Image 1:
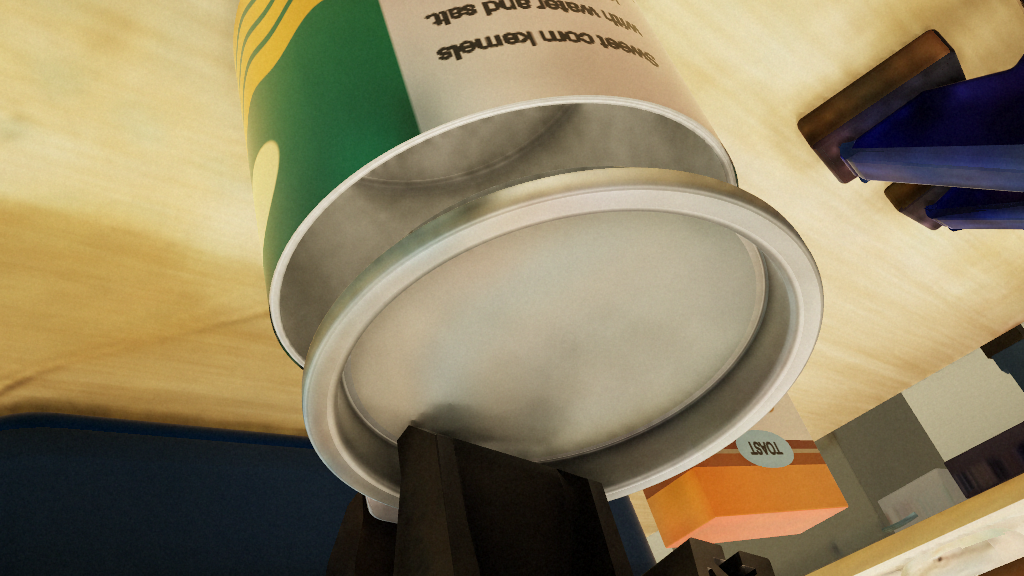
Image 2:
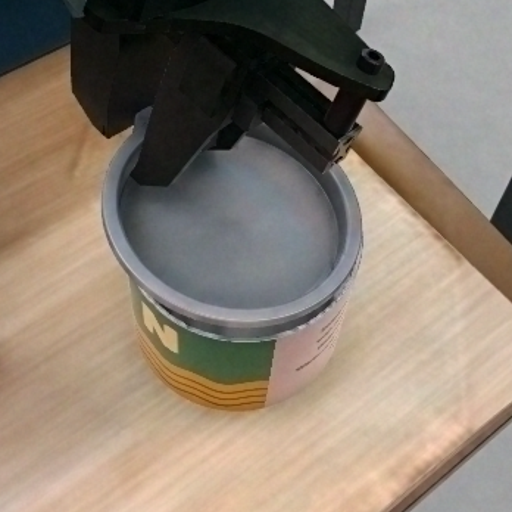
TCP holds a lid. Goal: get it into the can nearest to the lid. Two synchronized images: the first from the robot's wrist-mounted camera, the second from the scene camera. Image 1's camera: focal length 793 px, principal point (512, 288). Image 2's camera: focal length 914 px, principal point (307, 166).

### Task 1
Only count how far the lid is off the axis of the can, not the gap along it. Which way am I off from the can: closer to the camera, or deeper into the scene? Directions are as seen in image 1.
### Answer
Deeper into the scene.

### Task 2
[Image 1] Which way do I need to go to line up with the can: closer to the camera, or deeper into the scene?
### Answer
Closer to the camera.

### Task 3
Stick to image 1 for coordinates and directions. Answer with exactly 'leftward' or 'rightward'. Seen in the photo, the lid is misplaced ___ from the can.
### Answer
rightward

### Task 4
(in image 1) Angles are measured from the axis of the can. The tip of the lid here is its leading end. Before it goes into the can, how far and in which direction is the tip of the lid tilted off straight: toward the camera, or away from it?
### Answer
9° away from the camera

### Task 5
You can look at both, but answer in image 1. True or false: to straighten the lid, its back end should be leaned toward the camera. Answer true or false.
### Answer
false

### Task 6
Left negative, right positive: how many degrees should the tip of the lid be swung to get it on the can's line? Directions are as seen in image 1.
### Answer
-3°

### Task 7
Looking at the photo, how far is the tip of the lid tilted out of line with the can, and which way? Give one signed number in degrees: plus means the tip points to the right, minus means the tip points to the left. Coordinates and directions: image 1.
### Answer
3°
